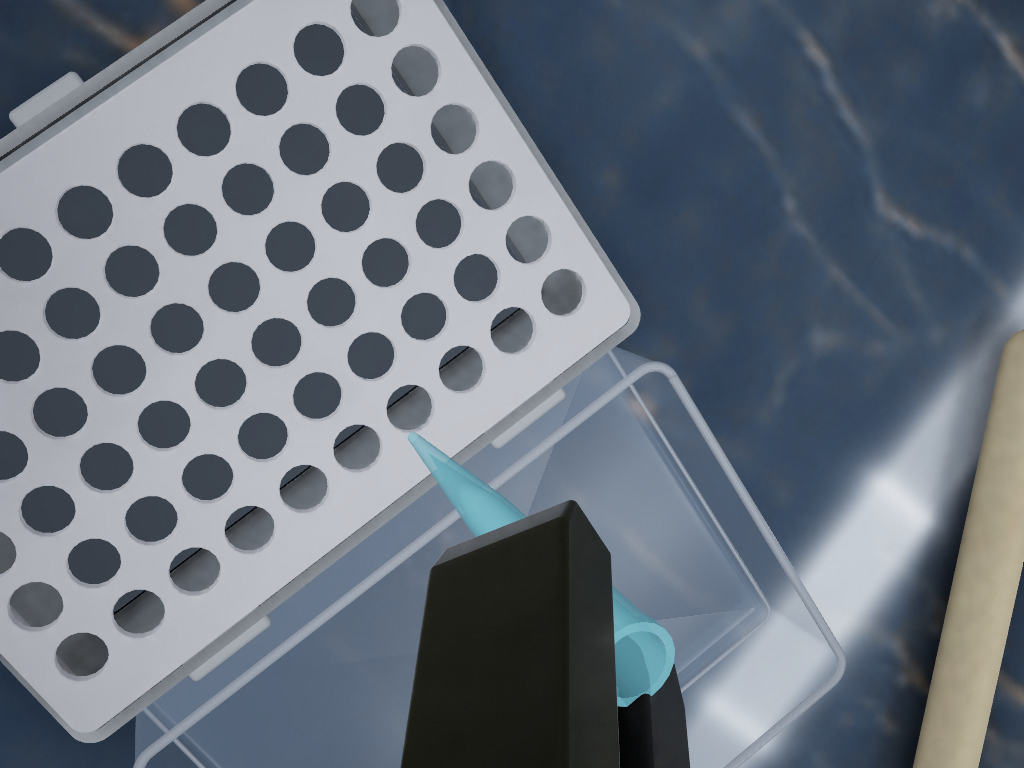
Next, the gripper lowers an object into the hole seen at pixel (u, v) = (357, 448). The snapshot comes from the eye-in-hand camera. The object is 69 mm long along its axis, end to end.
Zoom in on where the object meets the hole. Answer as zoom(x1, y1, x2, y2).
zoom(300, 320, 530, 550)
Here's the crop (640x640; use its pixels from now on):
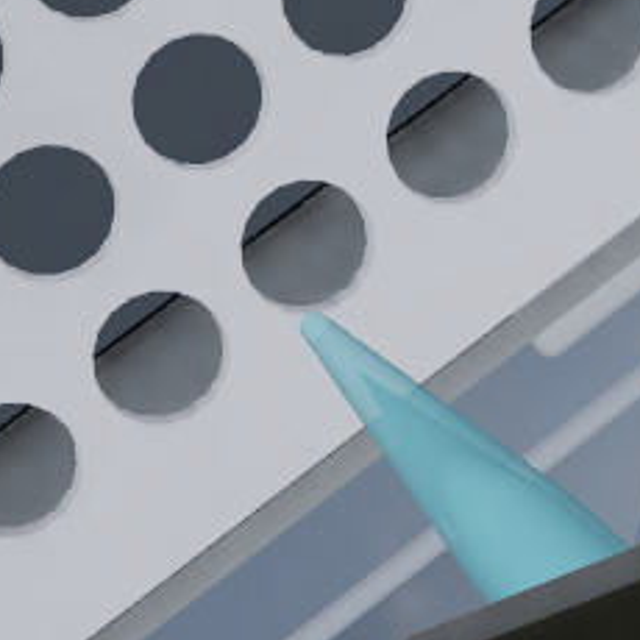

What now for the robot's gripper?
Tilt the object's tail end 7° to the left and 8° toward the top of the picture, pivoting on its leading end. Move the object 7 mm to the left and 4 mm toward the bottom of the picture. Then slide it straight in.
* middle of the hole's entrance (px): (161, 357)
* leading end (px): (313, 324)
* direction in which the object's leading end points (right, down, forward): [-0.40, -0.28, 0.87]
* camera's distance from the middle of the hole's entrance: 18.5 cm
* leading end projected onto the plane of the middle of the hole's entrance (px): (276, 287)
